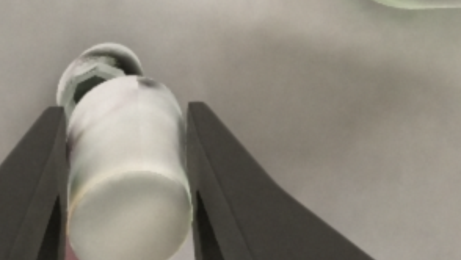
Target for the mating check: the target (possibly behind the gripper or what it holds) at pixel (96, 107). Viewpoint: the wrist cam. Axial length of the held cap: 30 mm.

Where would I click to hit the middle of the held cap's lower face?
[124, 126]
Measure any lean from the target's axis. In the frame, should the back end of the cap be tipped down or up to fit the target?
up
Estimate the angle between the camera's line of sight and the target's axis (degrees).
8 deg
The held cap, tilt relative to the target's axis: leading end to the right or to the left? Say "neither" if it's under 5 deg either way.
neither
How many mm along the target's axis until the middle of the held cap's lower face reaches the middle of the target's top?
Can't tell exactly from nearly end-on: probably 12 to 28 mm. A look from the side would help.
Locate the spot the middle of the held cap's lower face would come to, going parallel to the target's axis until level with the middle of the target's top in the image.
[124, 107]
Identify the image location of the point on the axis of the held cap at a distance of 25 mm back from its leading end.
[129, 206]
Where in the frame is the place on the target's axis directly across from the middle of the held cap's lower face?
[90, 126]
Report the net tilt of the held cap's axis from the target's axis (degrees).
18 deg
